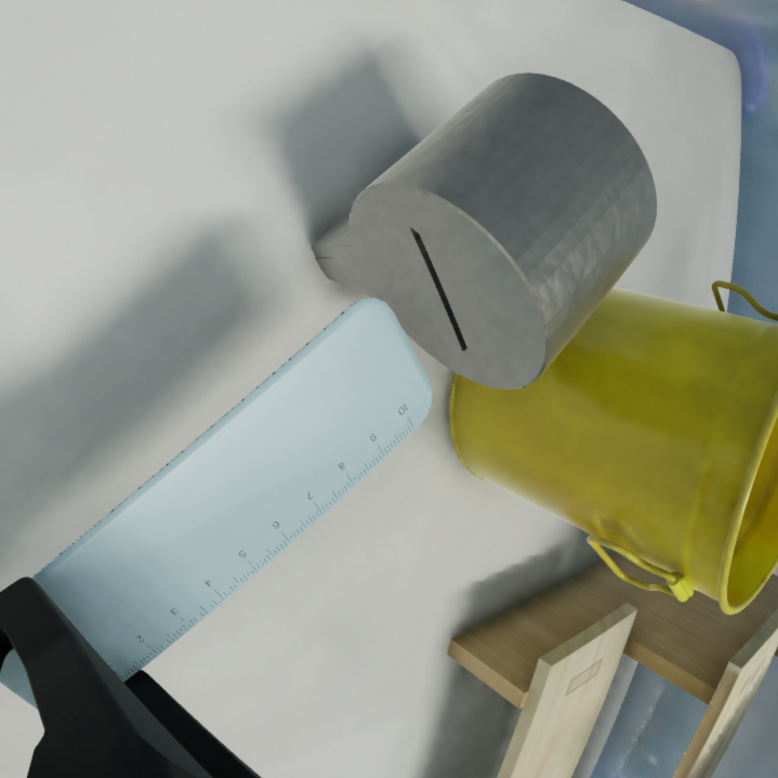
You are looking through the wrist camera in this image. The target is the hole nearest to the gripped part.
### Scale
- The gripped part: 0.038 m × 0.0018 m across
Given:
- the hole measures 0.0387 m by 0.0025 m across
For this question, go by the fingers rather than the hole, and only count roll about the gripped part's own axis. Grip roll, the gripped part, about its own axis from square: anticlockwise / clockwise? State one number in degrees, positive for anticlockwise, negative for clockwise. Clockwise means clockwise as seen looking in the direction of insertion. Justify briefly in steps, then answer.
Across its leading end, its midline runs from (386, 296) to (436, 393)
Square in the fingers, that would run from (387, 297) to (435, 393)
So it's rolled about 2° anticlockwise
Answer: 2

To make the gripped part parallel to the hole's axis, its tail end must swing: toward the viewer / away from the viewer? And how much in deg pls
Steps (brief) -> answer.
Leading end at (412, 347)
50 mm back along its center line: (251, 493)
If it were straight, that would be at (256, 497)
The difference has a component of 2.2 px away from the viewer
At about 0.63 px/mm, that's 2.2 / 0.63 = 3.5 mm
Its tail end leans asin(3.5 / 50) = 4° that way, so its leading end points toward the viewer
Answer: 4° toward

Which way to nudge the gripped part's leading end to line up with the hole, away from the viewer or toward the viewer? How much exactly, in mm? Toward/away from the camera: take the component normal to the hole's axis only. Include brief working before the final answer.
Leading end at (412, 347), hole at (441, 293)
Gap along the axis ≈ 17.9 mm
Pushed straight in, it lands at (459, 300)
Its miss has a component of 8.1 px toward the viewer
Scale that way ≈ 2.04 px/mm
Offset = 8.1 / 2.04 = 4.0 mm
Answer: 4.0 mm away

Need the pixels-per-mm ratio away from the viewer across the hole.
2.0

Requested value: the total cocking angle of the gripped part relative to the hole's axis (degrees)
4
